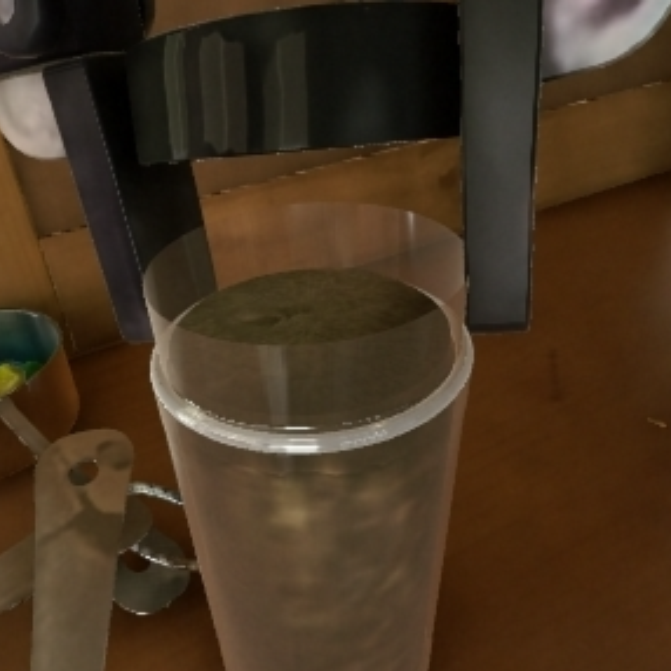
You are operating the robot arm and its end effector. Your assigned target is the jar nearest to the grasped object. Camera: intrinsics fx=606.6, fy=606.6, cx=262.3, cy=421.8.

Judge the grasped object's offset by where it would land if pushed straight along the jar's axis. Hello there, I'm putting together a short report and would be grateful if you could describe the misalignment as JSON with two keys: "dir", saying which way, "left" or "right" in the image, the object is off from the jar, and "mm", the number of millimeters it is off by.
{"dir": "right", "mm": 1.2}
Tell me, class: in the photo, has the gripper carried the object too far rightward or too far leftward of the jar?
It has carried it too far rightward.
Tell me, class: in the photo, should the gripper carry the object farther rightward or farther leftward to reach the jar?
It should carry it farther leftward.
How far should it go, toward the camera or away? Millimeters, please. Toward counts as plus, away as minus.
+15.7 mm
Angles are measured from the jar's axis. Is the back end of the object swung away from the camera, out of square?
Yes
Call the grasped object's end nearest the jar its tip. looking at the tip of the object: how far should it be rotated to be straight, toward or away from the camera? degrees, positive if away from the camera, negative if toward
+15°
